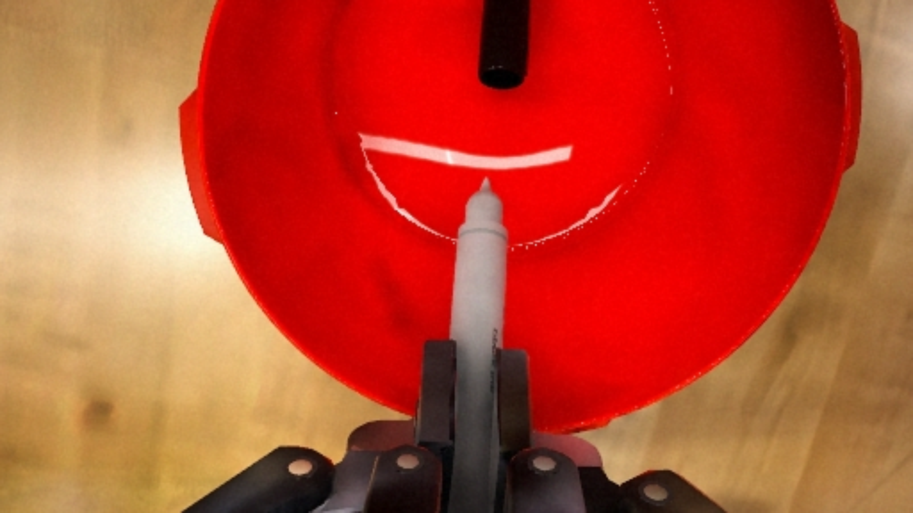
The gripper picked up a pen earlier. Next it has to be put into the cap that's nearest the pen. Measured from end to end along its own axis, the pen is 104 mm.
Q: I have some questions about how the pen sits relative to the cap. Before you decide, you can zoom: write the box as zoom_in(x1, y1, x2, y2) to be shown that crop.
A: zoom_in(290, 0, 610, 320)
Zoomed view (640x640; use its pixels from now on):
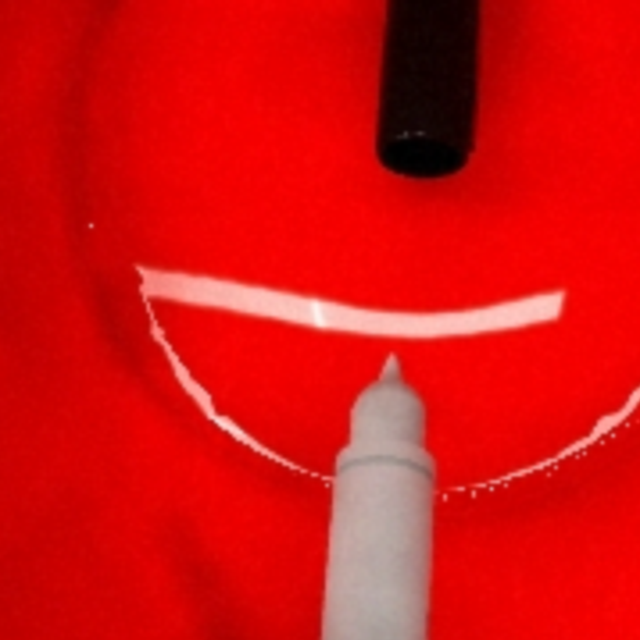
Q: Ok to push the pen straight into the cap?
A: No. Swing the pen's back end 11.0° away from the camera, pivoting on its leading end. Move the pen 2.0 mm right and 2.6 mm away from the camera. Then push it straight in.
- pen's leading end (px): (392, 355)
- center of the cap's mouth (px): (422, 158)
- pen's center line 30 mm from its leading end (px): (378, 579)
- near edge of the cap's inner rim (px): (423, 138)
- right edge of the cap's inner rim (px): (463, 160)
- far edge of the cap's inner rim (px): (420, 176)
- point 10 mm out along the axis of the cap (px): (417, 230)
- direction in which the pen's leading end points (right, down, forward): [0.07, -0.88, 0.47]
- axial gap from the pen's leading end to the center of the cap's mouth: 28.0 mm
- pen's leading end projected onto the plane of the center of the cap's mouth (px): (407, 147)
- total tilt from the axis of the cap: 11.0°
